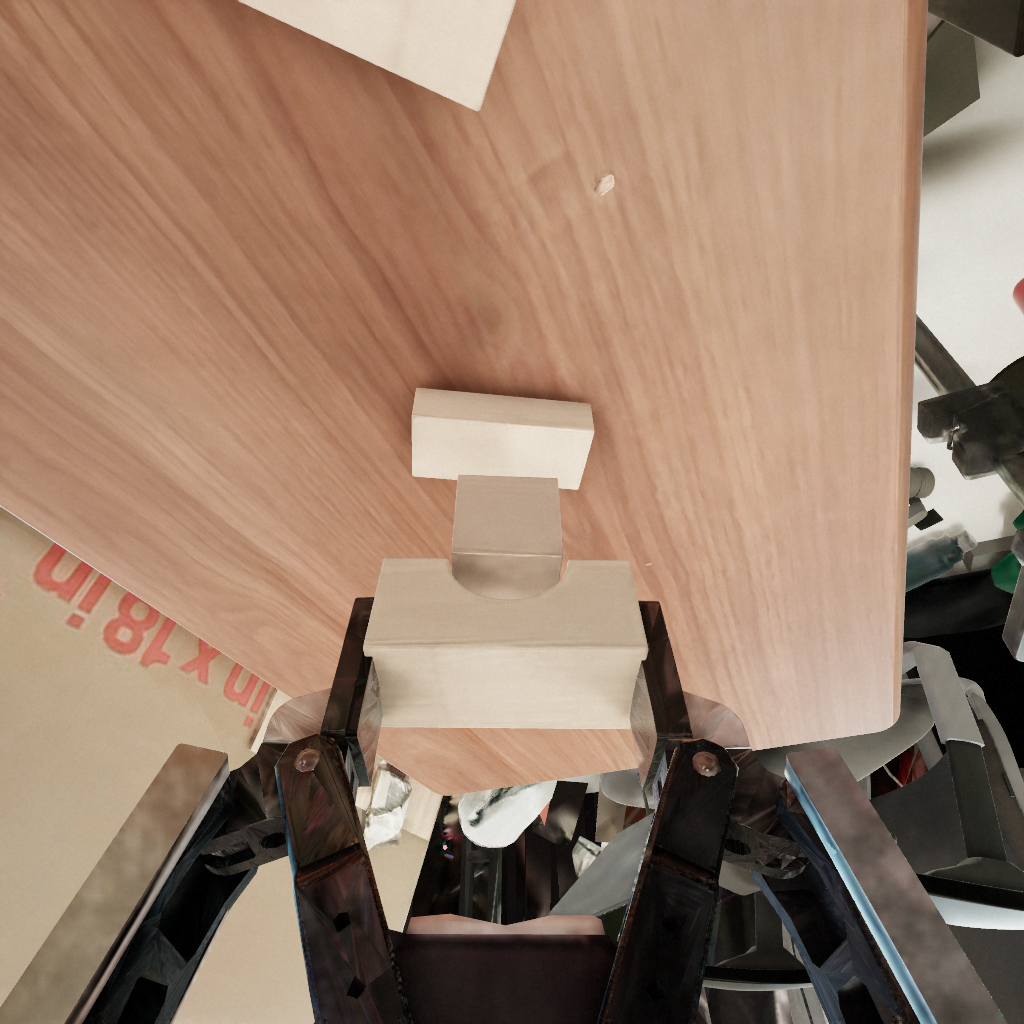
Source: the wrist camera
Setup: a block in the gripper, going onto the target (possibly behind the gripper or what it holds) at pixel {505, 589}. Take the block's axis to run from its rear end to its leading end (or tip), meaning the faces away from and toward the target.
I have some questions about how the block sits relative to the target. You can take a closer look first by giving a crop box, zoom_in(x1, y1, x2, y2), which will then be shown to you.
zoom_in(310, 410, 710, 810)
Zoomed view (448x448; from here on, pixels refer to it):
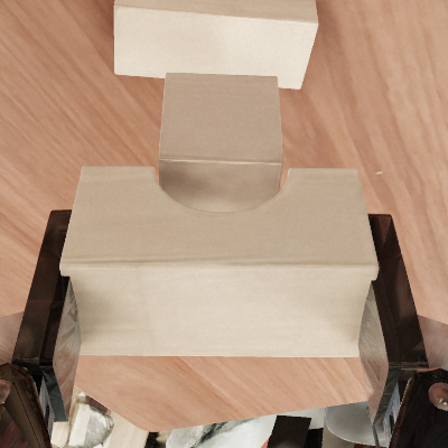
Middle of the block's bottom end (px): [219, 212]
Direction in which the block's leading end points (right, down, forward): [0.00, -0.60, 0.80]
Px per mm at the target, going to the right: 4.1
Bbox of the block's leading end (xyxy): [82, 164, 357, 256]
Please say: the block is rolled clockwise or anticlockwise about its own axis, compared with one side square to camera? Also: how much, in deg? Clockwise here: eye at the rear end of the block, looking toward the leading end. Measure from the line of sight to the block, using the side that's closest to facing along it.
0 deg
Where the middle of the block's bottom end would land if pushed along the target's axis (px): [219, 189]
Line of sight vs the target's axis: 55 deg
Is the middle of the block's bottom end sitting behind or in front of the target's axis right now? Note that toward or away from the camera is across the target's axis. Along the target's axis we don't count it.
In front
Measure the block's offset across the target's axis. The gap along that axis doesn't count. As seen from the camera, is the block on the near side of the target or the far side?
near
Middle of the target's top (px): [218, 200]
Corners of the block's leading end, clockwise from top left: [82, 164], [357, 167], [342, 256], [94, 253]
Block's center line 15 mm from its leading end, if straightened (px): [219, 269]
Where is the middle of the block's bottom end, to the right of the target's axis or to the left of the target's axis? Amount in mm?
Right, 0.3 mm
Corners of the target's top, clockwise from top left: [156, 160], [285, 164], [273, 235], [159, 232]
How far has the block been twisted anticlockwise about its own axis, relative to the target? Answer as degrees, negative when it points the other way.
1
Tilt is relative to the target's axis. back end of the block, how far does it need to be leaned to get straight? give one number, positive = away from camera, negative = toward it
+11°
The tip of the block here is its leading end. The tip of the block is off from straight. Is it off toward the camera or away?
away
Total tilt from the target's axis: 11 deg
